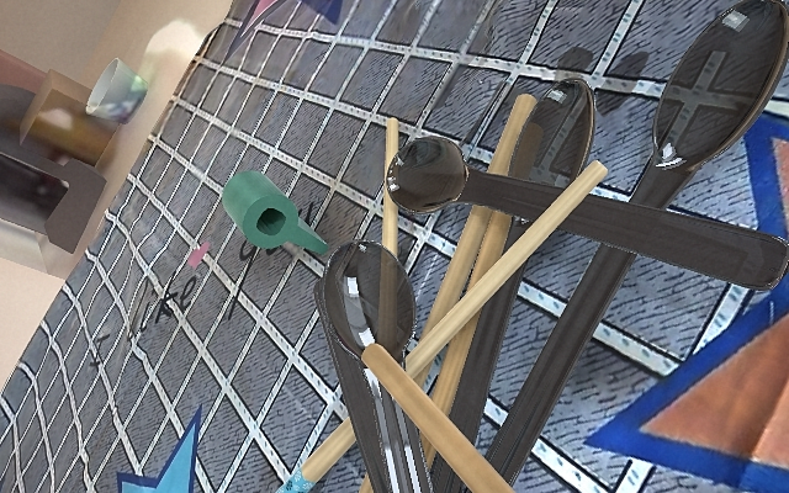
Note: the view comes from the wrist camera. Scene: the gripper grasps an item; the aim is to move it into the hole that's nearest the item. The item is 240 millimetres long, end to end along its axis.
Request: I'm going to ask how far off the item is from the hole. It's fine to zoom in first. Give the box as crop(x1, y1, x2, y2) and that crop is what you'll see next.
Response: crop(140, 183, 450, 493)
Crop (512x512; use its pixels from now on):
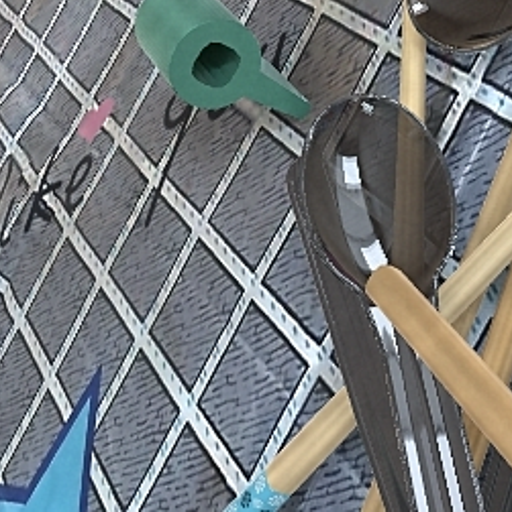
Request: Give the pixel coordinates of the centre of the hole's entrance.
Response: [216, 65]
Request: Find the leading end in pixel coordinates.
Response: [382, 280]
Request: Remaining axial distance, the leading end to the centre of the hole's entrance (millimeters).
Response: 120.6 mm
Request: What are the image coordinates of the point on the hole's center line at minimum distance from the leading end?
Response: [406, 283]
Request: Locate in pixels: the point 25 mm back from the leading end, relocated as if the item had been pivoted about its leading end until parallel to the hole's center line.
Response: [442, 351]
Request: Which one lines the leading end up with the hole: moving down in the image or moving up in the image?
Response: Down
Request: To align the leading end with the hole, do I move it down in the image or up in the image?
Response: Down
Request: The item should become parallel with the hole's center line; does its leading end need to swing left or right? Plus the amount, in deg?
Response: 1.8° left
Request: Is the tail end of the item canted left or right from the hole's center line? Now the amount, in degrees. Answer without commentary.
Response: 1.8° left
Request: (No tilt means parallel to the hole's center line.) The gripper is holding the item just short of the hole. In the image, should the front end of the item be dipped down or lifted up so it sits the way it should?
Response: up
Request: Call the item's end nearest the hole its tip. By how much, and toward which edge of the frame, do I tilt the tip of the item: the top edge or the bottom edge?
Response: 4.2° toward the top edge
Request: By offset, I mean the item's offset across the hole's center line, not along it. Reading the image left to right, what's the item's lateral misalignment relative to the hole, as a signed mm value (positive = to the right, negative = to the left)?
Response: -5.4 mm
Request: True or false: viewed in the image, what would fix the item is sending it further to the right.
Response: True
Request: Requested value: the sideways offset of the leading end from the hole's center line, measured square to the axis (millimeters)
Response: 5.8
